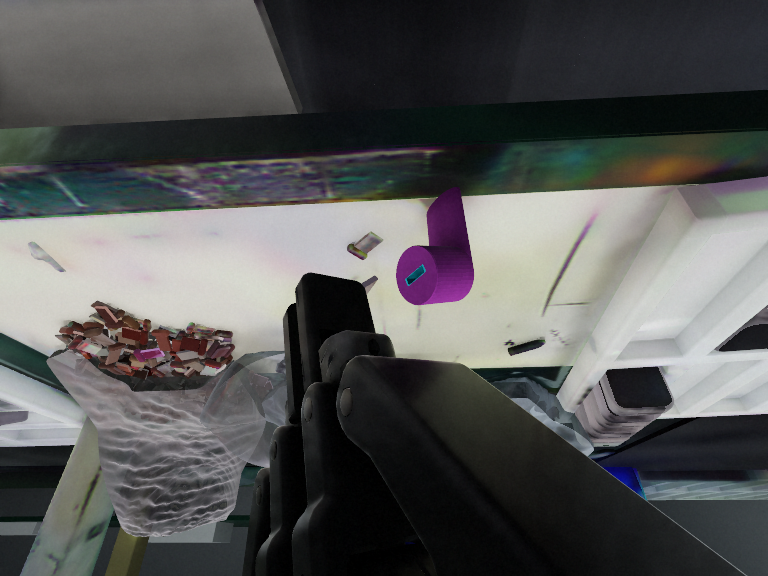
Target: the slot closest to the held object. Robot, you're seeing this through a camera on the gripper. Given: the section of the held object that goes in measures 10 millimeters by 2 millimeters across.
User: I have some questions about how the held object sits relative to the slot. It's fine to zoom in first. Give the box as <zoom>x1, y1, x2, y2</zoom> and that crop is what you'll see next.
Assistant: <zoom>320, 200, 450, 330</zoom>
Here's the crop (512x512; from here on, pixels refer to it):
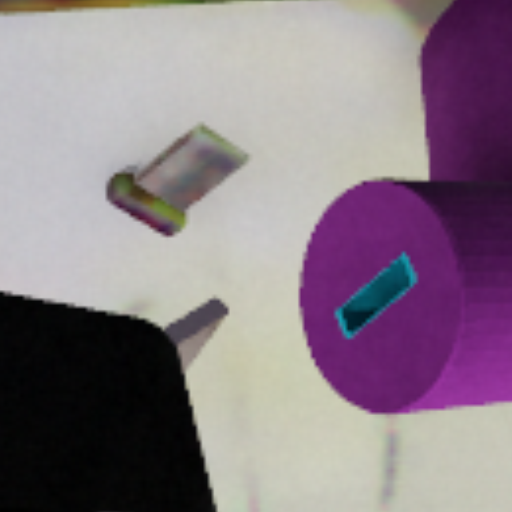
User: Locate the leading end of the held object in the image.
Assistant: (199, 336)
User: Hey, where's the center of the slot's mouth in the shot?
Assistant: (375, 297)
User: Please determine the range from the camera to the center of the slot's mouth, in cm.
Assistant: 15.8 cm
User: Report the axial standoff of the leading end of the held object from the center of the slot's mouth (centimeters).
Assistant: 2.45 cm
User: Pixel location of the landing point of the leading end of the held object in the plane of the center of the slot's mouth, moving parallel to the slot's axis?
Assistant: (385, 327)
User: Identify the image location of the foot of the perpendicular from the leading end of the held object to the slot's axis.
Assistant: (189, 303)
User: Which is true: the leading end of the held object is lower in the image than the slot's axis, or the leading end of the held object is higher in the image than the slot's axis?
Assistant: Lower
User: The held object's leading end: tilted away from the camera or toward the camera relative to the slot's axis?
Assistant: Away
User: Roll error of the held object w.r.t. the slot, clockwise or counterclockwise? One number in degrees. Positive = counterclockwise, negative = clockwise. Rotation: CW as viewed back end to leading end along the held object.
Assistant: +10
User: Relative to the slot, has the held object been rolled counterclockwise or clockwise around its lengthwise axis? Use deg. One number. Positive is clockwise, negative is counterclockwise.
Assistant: -10
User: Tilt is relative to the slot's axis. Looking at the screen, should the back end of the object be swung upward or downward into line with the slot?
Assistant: upward
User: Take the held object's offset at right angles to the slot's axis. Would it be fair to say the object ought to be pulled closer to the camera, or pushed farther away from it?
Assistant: pushed
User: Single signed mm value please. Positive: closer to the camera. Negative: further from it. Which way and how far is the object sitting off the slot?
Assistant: 1.4
